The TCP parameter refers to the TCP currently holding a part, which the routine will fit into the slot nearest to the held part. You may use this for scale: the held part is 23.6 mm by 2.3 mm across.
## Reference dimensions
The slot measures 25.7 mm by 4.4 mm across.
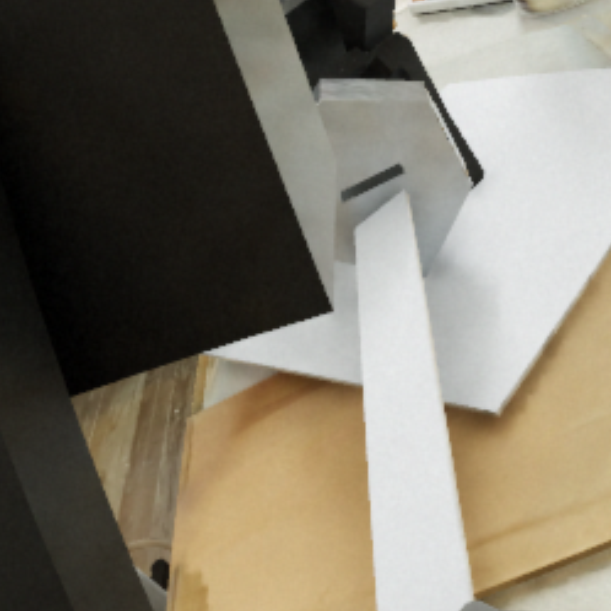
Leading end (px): (381, 211)
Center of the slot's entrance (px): (370, 183)
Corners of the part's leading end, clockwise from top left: (354, 228), (403, 189), (408, 193), (358, 232)
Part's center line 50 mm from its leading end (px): (389, 287)
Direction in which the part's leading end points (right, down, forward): [-0.09, -0.72, 0.69]
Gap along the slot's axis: 0.003 m
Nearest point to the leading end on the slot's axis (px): (371, 187)
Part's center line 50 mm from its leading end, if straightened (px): (391, 285)
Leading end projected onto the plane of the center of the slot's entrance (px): (380, 207)

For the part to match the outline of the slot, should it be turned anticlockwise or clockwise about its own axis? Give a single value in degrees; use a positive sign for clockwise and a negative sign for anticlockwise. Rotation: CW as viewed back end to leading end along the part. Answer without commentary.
15

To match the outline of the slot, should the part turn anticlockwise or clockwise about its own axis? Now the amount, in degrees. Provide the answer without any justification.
Clockwise, 15°

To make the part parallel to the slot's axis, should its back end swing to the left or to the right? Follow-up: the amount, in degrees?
Right, 1°

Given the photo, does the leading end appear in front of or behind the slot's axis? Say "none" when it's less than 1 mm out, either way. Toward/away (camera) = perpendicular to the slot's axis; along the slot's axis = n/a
Behind

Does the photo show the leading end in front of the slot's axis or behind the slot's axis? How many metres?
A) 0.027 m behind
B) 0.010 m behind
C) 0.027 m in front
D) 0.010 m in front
B
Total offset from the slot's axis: 0.011 m
